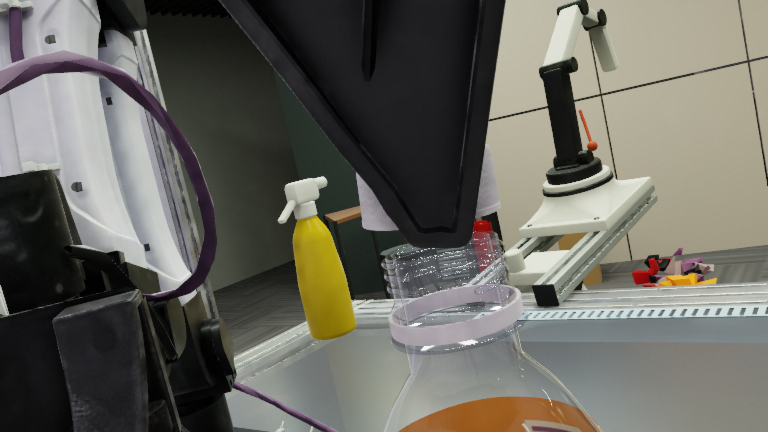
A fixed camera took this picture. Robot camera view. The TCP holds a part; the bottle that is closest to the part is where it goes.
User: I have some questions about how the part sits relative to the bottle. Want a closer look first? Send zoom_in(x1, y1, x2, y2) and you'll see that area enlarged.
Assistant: zoom_in(320, 110, 520, 310)
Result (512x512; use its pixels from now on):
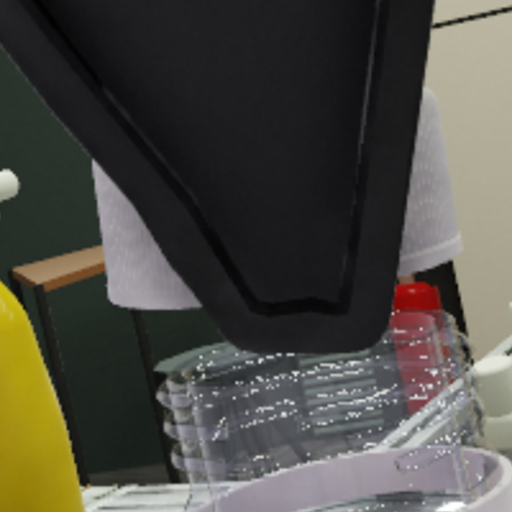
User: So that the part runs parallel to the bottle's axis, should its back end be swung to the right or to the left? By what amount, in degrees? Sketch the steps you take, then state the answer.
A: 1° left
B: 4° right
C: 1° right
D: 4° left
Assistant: Bottom at [284, 272]
10 mm back along its center line: [267, 156]
If it were straight, that would be at [259, 158]
The difference has a component of 8.5 px to the right
At about 11.85 px/mm, that's 8.5 / 11.85 = 0.7 mm
Its back end leans asin(0.7 / 10) = 4° that way, so its bottom points to the left
So: D
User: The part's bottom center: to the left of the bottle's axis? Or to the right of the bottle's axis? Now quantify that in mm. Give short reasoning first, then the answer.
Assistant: Bottom at [284, 272], bottle at [302, 346]
Gap along the axis ≈ 6.6 mm
Pushed straight on, it lands at [300, 347]
Its miss has a component of 2.5 px to the left
Scale that way ≈ 11.7 px/mm
Offset = 2.5 / 11.7 = 0.2 mm
So: 0.2 mm left
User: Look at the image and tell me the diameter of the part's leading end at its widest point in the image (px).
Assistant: 357
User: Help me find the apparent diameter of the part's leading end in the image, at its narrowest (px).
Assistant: 47
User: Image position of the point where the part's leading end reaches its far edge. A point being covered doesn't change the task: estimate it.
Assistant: [279, 252]
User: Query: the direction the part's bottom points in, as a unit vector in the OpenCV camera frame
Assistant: [0.15, 0.98, 0.12]
